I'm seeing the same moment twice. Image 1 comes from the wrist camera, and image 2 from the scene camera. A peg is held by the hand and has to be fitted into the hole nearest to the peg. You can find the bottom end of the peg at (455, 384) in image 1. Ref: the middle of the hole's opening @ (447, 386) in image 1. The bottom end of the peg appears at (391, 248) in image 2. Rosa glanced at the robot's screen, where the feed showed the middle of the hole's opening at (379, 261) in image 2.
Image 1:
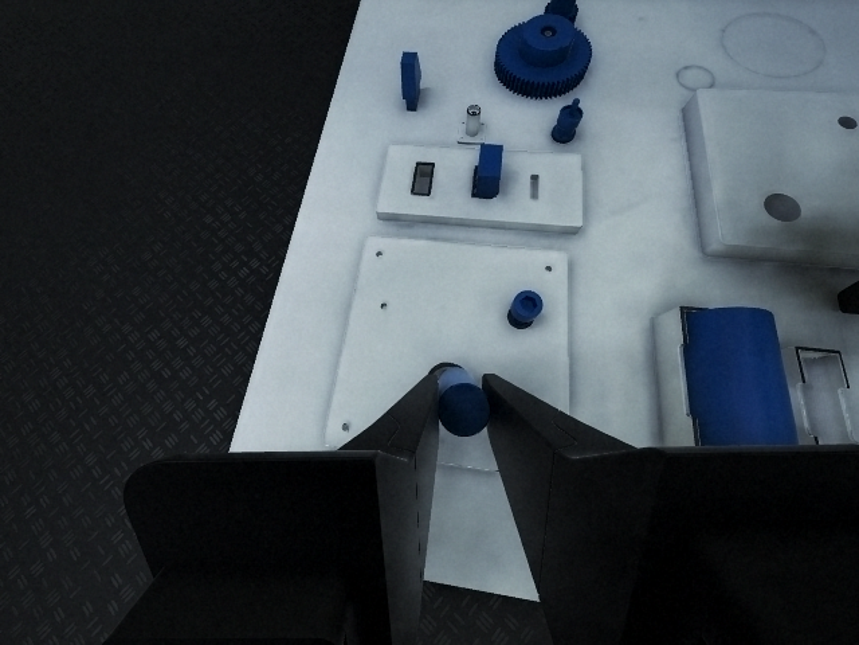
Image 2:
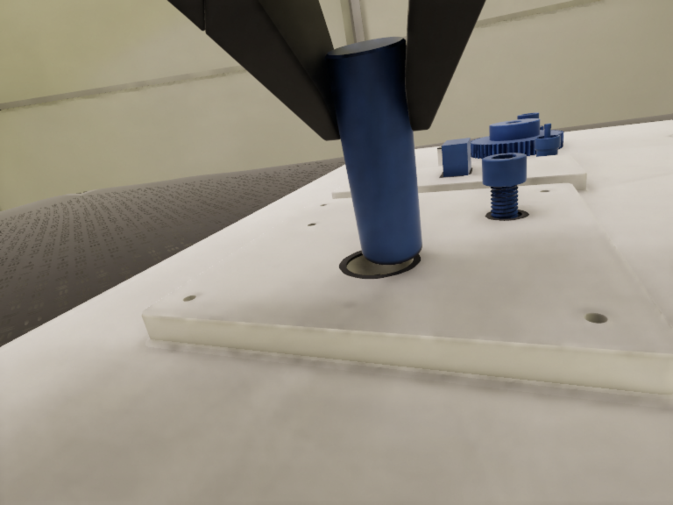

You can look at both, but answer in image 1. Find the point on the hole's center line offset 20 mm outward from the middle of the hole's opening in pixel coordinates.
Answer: (447, 381)

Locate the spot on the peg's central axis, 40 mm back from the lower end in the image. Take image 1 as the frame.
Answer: (462, 403)

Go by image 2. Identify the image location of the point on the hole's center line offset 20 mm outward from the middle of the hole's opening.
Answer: (370, 188)

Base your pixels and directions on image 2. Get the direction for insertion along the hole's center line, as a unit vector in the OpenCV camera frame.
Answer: [0.16, 0.93, 0.34]

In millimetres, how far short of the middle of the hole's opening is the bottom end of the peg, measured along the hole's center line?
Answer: 3.3 mm

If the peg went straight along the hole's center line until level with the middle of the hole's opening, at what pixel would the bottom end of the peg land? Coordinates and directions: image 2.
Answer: (393, 259)

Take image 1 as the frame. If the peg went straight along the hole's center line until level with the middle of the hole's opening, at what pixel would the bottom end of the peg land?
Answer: (455, 385)

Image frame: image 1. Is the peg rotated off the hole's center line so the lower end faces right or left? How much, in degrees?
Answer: left, 1.2 deg

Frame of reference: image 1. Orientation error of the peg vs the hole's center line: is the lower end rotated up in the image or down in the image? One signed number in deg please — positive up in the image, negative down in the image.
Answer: 13.8

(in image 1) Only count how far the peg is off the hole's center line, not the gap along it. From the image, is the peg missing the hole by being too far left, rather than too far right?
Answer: No

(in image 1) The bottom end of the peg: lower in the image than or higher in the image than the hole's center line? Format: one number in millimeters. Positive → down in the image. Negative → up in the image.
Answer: -0.3

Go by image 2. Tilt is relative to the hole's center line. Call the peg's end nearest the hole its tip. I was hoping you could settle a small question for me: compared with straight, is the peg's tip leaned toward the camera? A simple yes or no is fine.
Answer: No

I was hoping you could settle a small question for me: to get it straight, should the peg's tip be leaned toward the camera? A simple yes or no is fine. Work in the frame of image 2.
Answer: Yes
